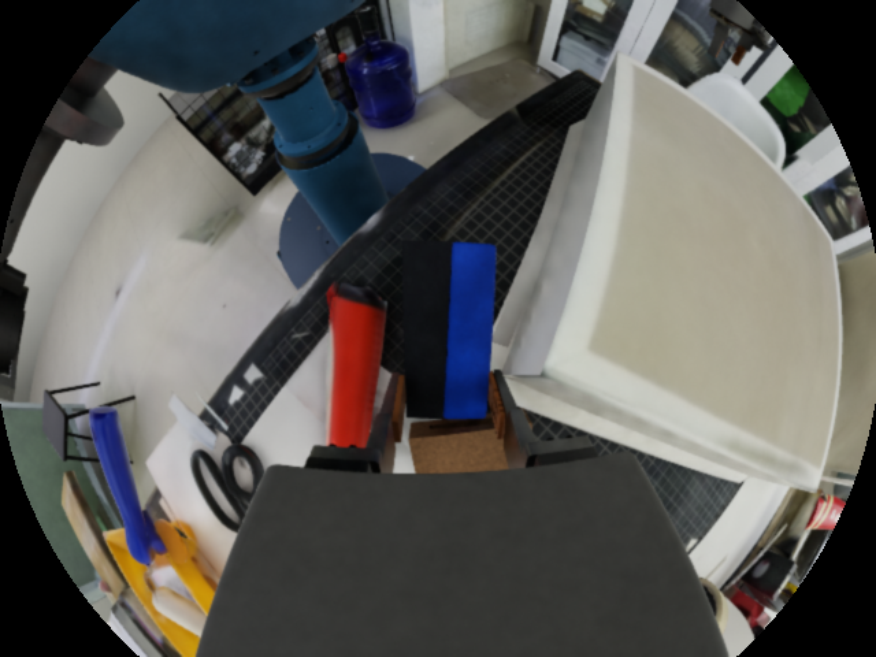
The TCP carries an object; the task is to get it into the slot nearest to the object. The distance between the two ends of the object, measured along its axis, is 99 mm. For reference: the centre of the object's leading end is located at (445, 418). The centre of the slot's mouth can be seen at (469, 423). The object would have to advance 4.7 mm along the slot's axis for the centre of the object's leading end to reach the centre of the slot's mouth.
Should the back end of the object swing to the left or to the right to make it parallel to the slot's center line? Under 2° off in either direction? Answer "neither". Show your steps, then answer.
Leading end at (445, 418)
50 mm back along its center line: (448, 335)
If it were straight, that would be at (434, 335)
The difference has a component of 14.4 px to the right
At about 1.9 px/mm, that's 14.4 / 1.9 = 7.6 mm
Its back end leans asin(7.6 / 50) = 9° that way, so its leading end points to the left
Answer: left

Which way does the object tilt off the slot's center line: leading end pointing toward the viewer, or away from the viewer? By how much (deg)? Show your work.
If it were straight, the object would be seen about 60° from end-on
It's seen about 60° from end-on
Its back end leans 60 - 60 = 0°
Answer: 0°

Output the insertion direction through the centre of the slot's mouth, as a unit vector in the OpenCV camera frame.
[0.12, 0.97, 0.22]

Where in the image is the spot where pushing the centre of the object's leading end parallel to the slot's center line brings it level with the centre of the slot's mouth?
(446, 425)
